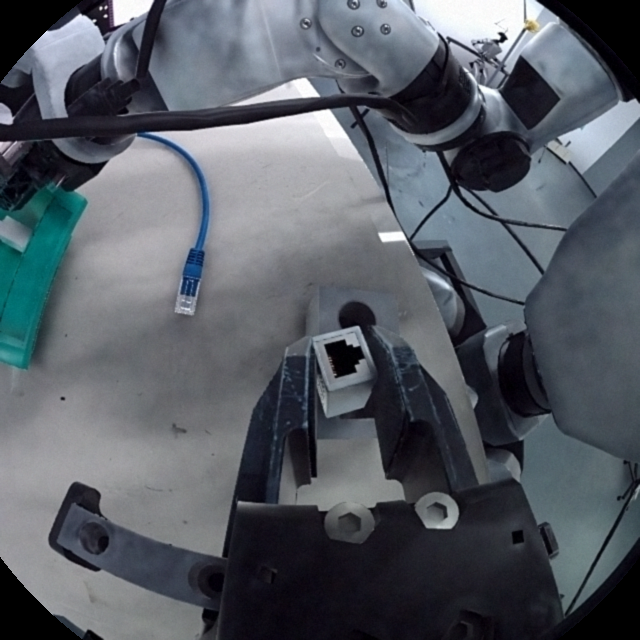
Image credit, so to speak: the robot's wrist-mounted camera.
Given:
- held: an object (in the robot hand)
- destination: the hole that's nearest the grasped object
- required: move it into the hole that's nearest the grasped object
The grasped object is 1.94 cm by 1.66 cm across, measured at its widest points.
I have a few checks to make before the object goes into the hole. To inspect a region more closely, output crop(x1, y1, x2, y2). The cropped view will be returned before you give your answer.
crop(250, 310, 440, 500)
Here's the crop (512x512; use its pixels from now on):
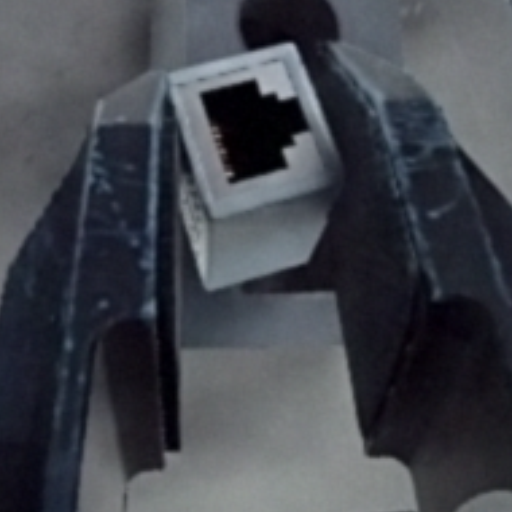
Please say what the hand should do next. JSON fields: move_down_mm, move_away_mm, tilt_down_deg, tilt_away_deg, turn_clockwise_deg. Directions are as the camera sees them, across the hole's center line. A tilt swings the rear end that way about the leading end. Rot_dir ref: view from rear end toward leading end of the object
{"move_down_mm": 3.7, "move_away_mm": 11.0, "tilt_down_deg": 16, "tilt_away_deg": 9, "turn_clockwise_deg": 15}
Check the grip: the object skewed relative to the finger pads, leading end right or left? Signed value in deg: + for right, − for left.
0.5
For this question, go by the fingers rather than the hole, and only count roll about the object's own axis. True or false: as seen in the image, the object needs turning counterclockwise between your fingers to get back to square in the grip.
False
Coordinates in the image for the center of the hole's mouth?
(296, 228)
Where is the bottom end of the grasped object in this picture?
(239, 220)
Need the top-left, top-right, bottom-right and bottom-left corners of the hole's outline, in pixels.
(240, 162), (346, 165), (349, 291), (241, 294)
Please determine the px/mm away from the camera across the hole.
5.6
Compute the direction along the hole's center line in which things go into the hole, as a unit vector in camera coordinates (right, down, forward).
[-0.21, 0.34, 0.92]
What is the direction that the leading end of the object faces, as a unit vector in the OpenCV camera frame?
[0.01, 0.55, 0.84]
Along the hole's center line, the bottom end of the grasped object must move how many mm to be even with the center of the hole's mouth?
5.7 mm
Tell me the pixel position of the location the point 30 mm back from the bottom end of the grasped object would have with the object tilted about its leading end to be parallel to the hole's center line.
(309, 196)
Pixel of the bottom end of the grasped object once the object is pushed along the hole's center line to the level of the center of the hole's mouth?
(229, 224)
